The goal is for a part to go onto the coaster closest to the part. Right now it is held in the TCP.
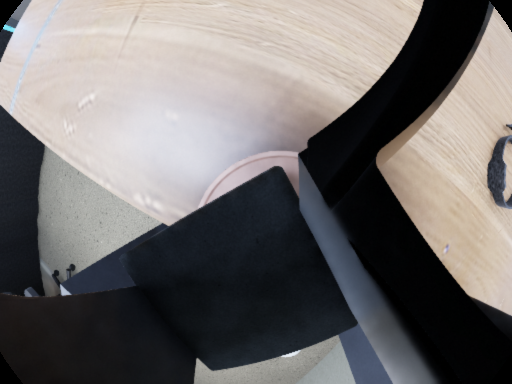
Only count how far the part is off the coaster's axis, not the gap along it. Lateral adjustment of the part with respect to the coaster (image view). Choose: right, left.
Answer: Right
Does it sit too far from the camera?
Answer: No.
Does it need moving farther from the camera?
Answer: Yes.
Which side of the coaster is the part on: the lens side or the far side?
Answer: the lens side
